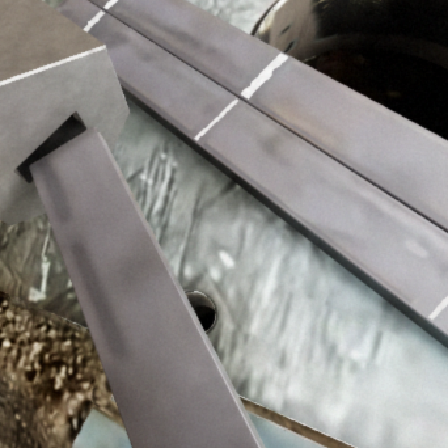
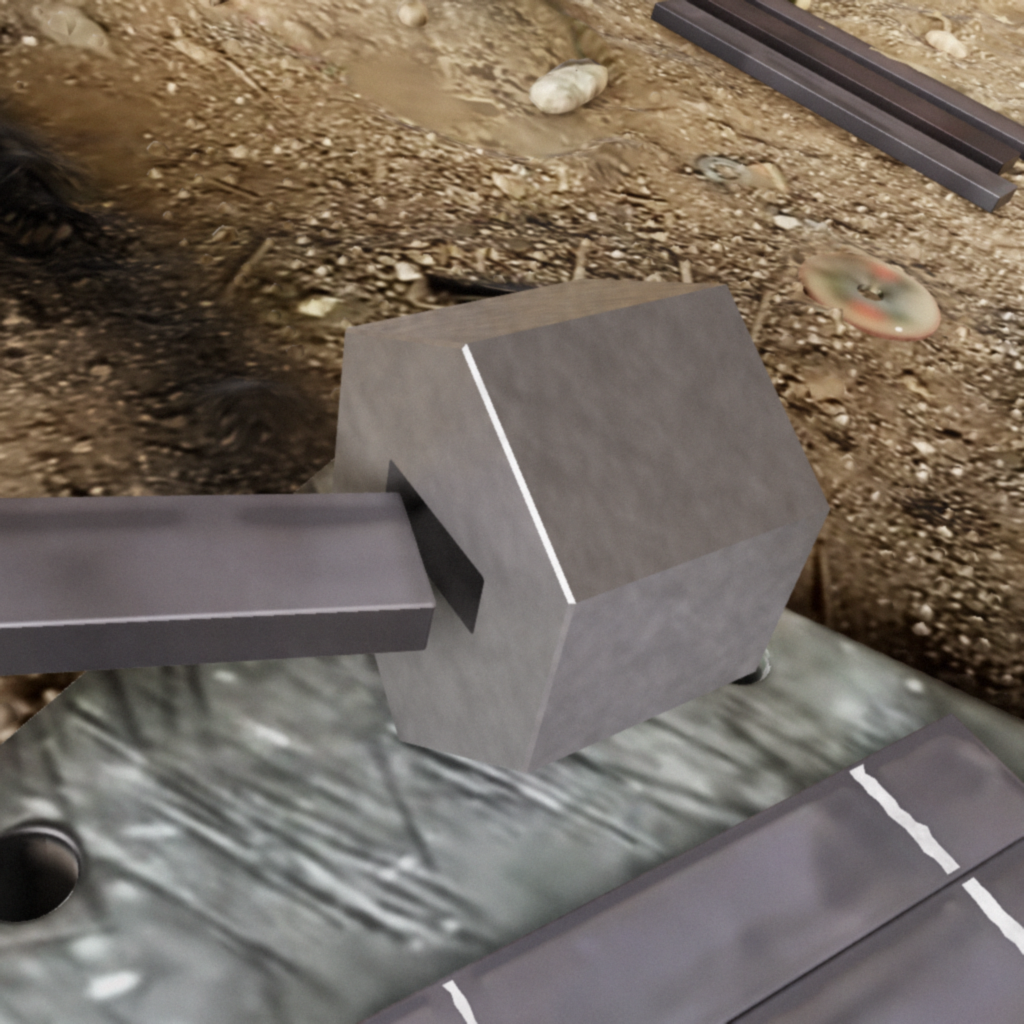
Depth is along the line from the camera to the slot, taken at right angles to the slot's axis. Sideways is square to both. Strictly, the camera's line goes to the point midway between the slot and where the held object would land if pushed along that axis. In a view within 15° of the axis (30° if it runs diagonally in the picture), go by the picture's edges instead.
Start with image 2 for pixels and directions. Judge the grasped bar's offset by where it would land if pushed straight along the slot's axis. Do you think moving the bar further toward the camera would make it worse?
Yes

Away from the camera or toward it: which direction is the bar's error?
Toward the camera.

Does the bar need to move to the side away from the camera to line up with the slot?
Yes

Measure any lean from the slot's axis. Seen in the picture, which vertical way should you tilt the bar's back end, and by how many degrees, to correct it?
Down, 16°

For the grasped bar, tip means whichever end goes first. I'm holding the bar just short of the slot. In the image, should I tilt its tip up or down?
Up

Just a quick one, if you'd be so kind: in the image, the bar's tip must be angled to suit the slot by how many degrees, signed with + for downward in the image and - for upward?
-16°

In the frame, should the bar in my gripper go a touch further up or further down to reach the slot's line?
up

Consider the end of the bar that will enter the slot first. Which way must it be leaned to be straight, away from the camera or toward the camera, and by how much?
Away from the camera, 9°
